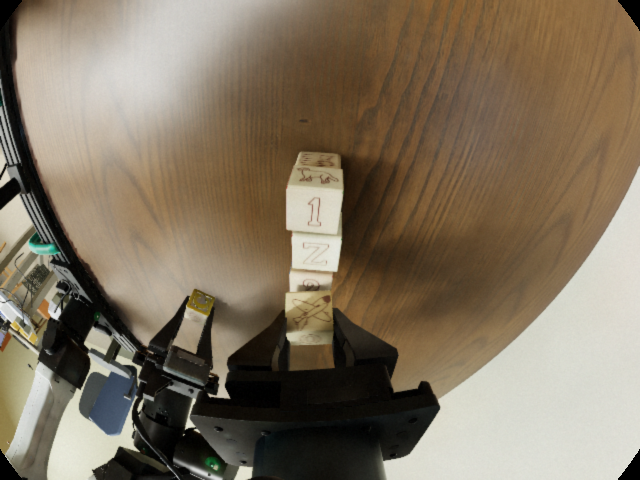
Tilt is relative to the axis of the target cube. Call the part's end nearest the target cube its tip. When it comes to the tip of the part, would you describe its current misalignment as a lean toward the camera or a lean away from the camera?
Toward
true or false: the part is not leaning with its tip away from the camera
true
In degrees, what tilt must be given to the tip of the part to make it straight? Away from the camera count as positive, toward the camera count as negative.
+10°
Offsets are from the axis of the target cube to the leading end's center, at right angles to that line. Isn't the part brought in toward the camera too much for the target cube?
No
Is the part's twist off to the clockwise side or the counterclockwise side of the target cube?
counterclockwise
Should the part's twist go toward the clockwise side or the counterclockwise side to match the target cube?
clockwise
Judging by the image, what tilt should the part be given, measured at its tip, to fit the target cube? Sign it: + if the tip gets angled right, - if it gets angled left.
7°
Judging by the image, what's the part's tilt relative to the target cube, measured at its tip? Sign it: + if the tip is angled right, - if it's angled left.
-7°
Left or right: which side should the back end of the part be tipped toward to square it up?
Left
